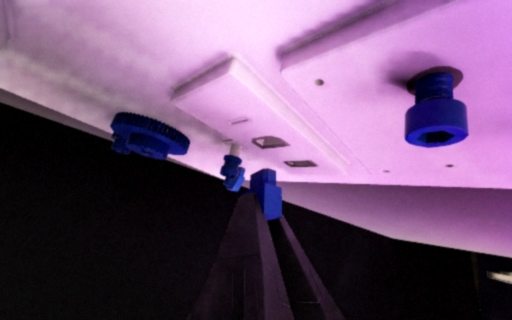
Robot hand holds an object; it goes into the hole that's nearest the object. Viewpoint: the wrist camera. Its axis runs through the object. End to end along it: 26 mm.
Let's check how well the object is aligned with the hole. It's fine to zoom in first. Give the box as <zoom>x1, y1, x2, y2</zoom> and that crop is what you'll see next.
<zoom>220, 120, 340, 240</zoom>
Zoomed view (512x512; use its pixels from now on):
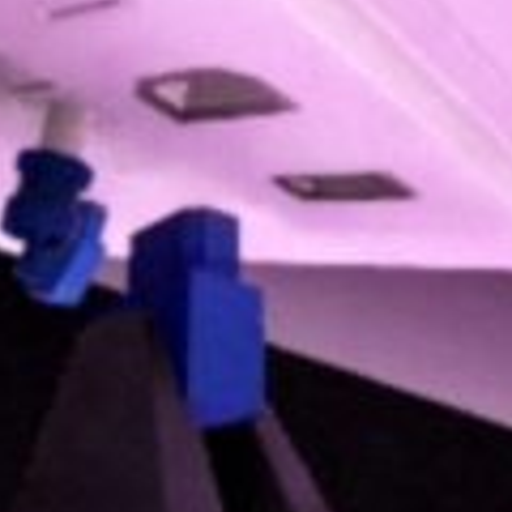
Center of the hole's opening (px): (206, 96)
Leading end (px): (179, 228)
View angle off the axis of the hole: 67.7°
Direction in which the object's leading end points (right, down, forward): [0.04, -0.89, 0.45]
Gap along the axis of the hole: 19 mm
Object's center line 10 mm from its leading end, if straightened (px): (163, 297)
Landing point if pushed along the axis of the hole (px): (208, 101)
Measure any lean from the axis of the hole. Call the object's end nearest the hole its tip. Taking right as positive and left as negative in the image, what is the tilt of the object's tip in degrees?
-10.5°
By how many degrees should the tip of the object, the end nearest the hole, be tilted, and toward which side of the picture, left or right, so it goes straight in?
10.5° to the right
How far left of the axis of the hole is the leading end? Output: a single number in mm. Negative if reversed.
0
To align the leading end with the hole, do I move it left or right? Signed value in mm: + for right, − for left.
0
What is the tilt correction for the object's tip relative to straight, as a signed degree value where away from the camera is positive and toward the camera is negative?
-9.6°
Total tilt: 14.2°
